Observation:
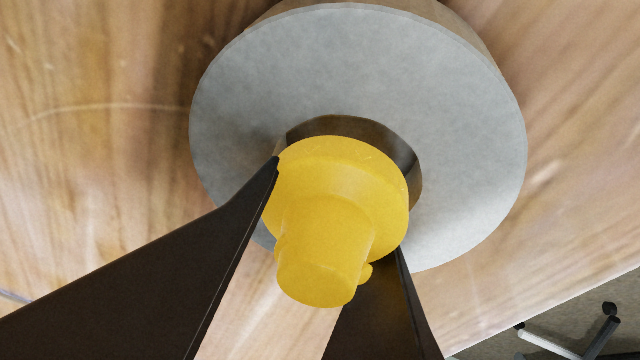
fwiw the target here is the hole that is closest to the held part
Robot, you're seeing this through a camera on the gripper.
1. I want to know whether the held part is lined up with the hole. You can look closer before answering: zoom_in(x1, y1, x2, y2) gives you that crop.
zoom_in(140, 20, 480, 360)
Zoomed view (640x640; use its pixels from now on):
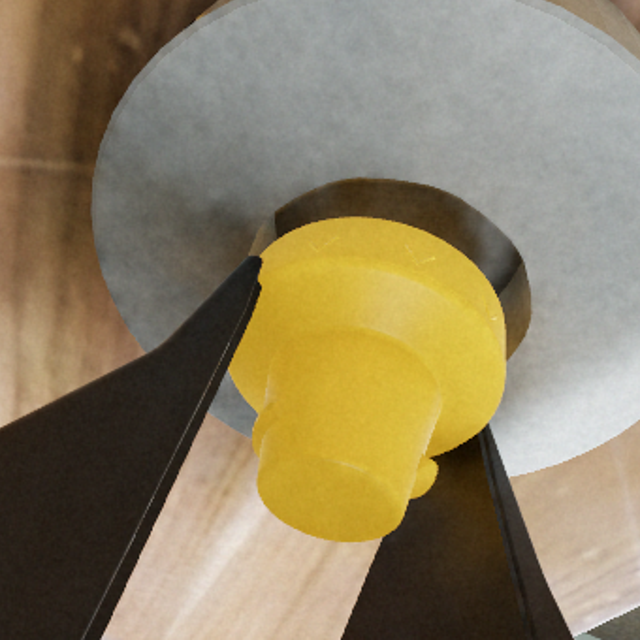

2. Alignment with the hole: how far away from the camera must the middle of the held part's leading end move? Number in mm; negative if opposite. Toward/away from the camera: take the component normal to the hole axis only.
-4

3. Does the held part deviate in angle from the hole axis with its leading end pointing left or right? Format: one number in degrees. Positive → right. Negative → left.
1

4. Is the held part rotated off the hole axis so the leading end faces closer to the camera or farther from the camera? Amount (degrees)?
0 degrees

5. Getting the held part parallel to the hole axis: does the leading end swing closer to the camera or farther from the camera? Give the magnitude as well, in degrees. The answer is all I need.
0 degrees

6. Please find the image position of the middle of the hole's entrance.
(382, 305)

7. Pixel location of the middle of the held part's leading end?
(369, 329)

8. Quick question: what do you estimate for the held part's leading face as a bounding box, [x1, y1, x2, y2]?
[242, 217, 504, 416]

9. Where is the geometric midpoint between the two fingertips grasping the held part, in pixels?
(356, 367)

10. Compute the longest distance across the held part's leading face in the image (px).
266 px

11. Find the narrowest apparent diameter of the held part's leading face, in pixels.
194 px

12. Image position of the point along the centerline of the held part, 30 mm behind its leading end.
(329, 498)

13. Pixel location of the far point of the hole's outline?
(362, 397)

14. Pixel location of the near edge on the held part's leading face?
(391, 220)

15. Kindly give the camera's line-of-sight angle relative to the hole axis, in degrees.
41 degrees

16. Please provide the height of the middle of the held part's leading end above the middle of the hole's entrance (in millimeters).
2 mm

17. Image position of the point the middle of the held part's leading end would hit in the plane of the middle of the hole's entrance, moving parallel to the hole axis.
(370, 321)

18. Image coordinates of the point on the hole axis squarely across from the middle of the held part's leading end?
(381, 312)

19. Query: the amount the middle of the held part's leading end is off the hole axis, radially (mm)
4 mm
